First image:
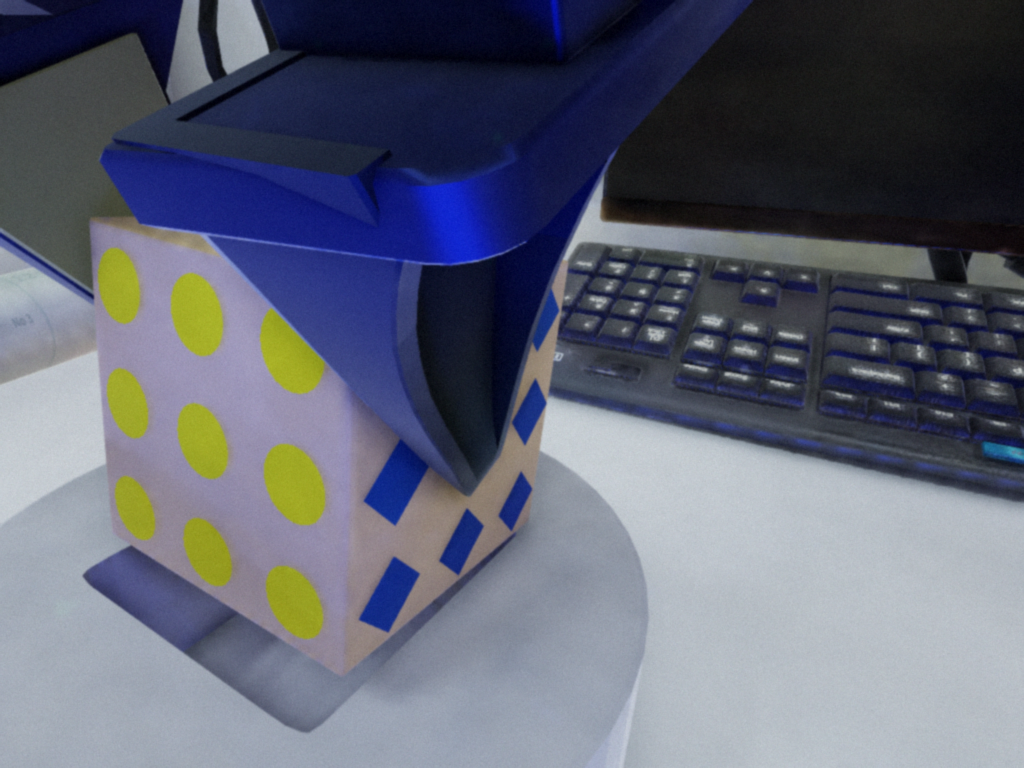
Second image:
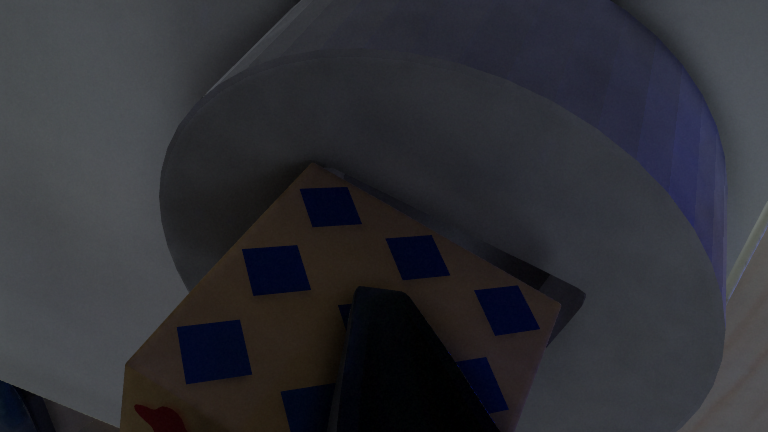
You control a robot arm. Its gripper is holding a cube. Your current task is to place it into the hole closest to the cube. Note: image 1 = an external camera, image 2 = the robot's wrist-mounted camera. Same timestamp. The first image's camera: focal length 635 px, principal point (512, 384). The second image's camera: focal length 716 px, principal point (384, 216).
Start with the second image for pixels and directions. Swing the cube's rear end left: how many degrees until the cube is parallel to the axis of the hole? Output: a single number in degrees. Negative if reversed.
-5.6
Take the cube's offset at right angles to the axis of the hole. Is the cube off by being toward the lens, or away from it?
Toward the lens, 3.2 mm.
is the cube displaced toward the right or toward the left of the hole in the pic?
toward the left
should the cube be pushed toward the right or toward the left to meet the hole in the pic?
toward the right
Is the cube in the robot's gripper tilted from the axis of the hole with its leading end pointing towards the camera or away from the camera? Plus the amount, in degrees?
1.5° away
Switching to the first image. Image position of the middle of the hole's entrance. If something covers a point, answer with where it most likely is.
(316, 549)
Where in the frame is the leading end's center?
(338, 530)
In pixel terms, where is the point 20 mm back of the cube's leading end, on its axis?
(342, 439)
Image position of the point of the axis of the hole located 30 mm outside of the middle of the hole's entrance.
(305, 414)
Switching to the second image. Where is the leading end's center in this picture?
(395, 309)
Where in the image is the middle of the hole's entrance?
(409, 309)
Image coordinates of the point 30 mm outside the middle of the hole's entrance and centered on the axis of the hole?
(362, 417)
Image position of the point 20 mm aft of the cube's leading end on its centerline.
(354, 374)
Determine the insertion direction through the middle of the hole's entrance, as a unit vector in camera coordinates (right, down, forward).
[0.34, -0.63, 0.70]
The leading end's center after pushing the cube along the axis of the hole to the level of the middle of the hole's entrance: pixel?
(401, 296)
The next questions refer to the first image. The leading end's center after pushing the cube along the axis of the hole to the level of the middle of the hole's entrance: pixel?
(339, 547)
